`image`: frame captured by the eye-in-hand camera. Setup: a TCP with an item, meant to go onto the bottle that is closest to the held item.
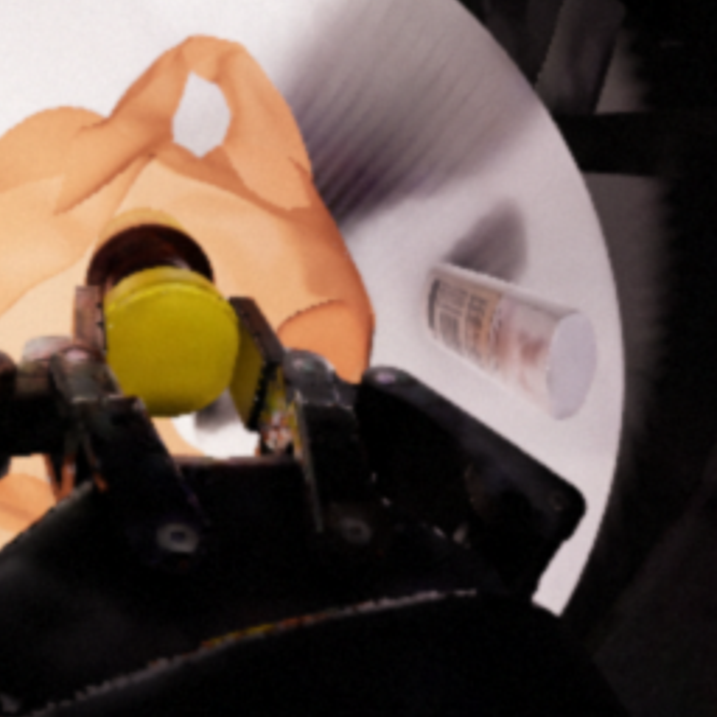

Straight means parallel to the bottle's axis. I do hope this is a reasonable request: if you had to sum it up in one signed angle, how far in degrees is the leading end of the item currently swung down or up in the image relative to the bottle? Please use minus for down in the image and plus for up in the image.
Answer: +10°
